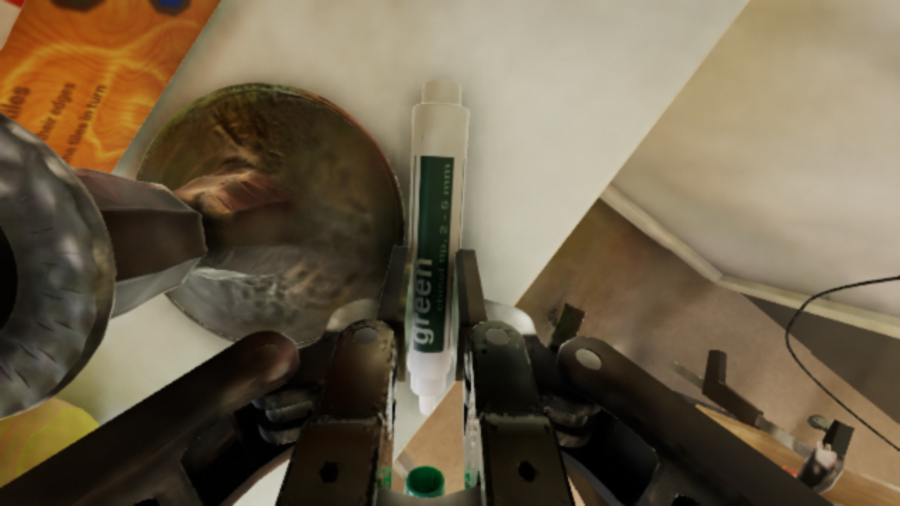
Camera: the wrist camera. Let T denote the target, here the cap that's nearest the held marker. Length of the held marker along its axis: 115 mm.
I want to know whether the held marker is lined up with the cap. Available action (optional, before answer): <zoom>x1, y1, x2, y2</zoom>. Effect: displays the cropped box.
<zoom>330, 290, 540, 500</zoom>
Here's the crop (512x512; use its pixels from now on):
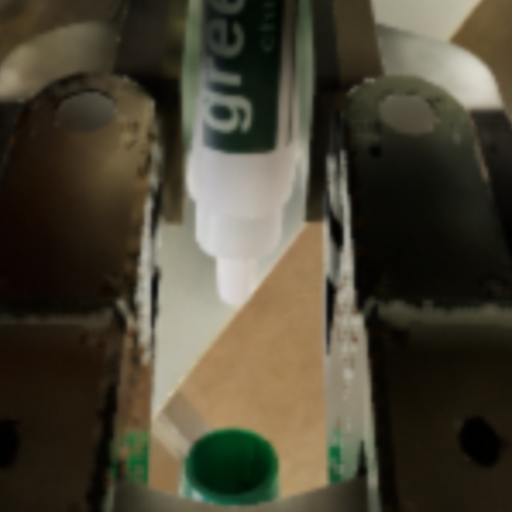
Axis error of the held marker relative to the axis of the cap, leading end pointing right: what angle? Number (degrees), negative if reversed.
-1
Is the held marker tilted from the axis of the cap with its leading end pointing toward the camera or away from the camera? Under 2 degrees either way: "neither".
Away
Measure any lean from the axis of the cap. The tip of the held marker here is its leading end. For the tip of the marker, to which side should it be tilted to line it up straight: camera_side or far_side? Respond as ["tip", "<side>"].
["tip", "camera_side"]
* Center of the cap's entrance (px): [231, 461]
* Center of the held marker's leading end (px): [235, 304]
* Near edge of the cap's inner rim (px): [230, 495]
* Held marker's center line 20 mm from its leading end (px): [240, 190]
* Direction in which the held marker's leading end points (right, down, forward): [-0.06, 0.97, 0.24]
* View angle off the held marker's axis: 51 degrees
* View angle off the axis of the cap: 49 degrees
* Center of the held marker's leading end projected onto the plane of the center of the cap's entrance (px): [229, 461]
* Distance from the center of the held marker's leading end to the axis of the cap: 0 mm
